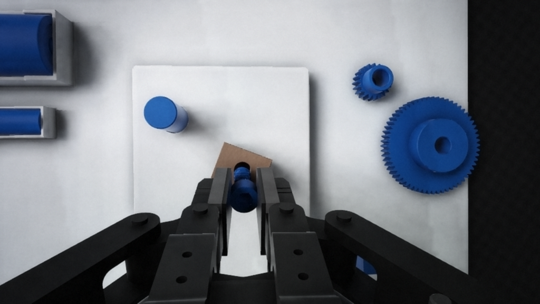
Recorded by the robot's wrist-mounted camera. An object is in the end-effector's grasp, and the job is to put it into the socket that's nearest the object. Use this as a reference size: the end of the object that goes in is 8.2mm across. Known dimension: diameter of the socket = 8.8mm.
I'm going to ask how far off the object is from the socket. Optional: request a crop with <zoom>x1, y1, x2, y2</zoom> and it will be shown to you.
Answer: <zoom>200, 130, 300, 230</zoom>
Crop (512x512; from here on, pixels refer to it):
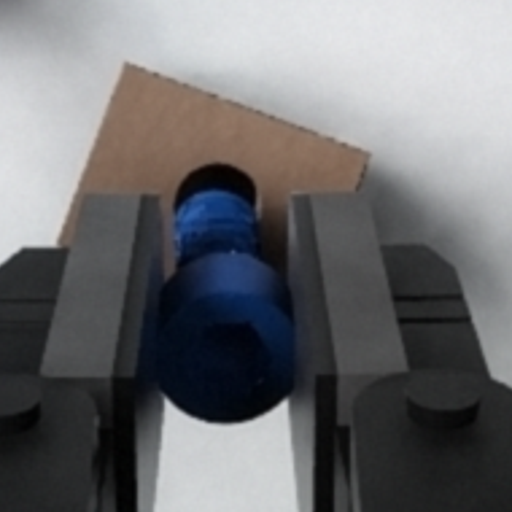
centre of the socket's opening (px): (217, 206)
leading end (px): (216, 226)
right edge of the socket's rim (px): (261, 206)
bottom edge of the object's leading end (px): (215, 264)
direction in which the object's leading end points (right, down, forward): [-0.11, -0.34, 0.93]
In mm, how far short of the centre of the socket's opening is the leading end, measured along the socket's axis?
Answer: Hard to tell from nearly end-on: roughly 0 to 10 mm. A side view would help.
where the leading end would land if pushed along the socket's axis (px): (215, 223)
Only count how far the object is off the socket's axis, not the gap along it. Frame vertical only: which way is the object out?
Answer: Toward the bottom
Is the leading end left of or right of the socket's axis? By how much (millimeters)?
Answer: left, 0.2 mm
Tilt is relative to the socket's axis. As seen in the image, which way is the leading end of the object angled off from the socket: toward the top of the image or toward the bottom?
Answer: top
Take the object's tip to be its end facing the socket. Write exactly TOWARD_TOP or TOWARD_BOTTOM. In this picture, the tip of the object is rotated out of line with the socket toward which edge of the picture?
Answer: TOWARD_TOP
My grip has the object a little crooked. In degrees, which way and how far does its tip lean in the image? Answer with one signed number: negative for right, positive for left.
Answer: 2°
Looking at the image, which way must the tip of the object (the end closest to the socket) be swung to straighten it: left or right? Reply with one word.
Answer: right
